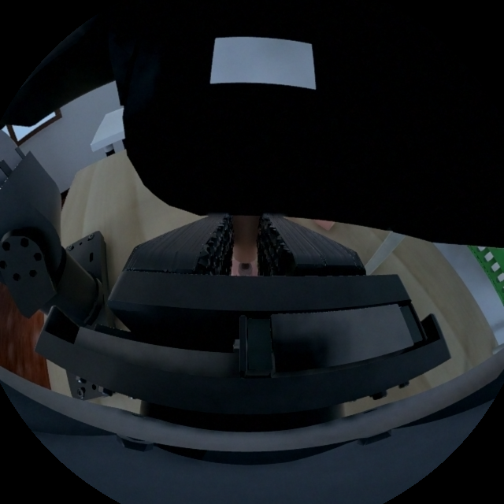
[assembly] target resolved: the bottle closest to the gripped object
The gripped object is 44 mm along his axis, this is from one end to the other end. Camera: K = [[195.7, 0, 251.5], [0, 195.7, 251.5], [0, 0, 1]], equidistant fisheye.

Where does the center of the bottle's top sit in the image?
(245, 266)

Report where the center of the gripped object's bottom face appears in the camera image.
(245, 252)

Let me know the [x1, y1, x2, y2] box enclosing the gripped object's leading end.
[232, 242, 258, 263]

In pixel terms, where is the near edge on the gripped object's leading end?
(244, 263)

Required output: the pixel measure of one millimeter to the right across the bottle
1.3

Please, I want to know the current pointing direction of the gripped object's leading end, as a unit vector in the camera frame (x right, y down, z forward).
[-0.04, 0.58, 0.81]

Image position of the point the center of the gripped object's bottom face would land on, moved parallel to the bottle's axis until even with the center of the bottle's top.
(244, 268)

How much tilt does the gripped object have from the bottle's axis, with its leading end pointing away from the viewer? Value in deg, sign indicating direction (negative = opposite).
+1

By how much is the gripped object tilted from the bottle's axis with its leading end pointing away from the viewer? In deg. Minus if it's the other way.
+1

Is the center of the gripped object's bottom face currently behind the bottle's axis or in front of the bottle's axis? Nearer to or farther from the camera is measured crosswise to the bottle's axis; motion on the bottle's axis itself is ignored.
in front

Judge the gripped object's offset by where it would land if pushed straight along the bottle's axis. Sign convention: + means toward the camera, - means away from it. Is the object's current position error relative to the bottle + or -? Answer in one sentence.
The error is +.
